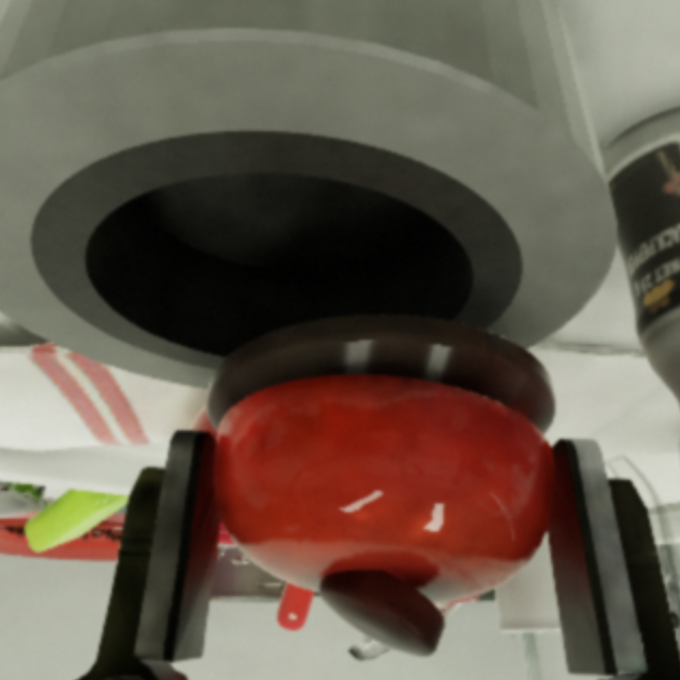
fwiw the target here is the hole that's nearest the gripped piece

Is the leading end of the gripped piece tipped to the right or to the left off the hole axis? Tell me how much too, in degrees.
right, 1°
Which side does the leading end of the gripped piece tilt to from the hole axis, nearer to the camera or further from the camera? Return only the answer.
further
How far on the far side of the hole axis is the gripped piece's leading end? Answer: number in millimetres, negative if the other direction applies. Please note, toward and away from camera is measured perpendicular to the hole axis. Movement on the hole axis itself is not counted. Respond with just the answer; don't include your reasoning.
20.2
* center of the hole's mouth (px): (283, 292)
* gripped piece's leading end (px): (379, 404)
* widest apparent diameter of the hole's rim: 389 px
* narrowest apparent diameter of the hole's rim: 189 px
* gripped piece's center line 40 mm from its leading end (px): (381, 614)
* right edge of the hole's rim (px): (469, 296)
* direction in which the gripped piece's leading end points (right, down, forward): [0.02, -0.80, 0.60]
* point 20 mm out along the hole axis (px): (277, 388)
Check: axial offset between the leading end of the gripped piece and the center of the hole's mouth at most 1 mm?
no
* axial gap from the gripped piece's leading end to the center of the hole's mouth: 15.8 mm
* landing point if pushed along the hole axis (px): (377, 336)
